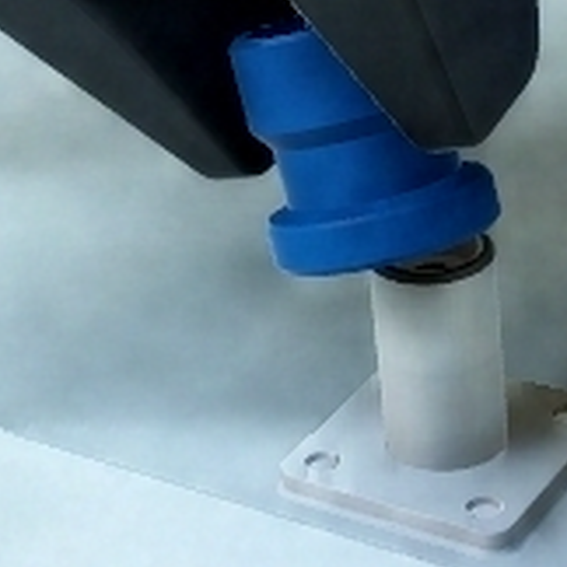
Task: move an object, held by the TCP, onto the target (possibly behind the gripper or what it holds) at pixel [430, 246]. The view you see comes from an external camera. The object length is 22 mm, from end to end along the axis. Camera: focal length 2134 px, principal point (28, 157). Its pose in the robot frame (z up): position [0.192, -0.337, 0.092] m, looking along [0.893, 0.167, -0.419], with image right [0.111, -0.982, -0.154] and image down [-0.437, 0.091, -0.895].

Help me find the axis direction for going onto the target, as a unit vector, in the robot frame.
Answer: [0.00, 0.00, -1.00]
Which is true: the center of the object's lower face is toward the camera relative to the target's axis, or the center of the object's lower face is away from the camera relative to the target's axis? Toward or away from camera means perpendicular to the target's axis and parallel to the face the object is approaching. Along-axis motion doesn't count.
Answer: toward
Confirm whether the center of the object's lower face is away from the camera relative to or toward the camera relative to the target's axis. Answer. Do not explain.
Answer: toward
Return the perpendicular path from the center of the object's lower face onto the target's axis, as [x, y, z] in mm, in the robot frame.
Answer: [4.2, -2.7, 0.0]
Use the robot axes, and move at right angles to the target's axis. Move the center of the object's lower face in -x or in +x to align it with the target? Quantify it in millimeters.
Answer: +x, 4 mm
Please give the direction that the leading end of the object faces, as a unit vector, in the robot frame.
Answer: [-0.29, -0.15, -0.95]
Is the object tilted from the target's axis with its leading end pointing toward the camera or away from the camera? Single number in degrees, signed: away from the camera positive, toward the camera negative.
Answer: -17
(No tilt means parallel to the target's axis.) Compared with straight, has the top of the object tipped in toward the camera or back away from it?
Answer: It has tipped 17 degrees back away from the camera.
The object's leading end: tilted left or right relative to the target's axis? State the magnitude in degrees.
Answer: right, 9 degrees
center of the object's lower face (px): (388, 243)
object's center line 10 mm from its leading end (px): (350, 93)
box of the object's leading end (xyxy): [277, 208, 503, 279]
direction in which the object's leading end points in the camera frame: [0.26, 0.96, 0.11]
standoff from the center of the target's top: 3 mm
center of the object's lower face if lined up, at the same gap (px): (427, 209)
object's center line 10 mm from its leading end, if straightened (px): (375, 102)
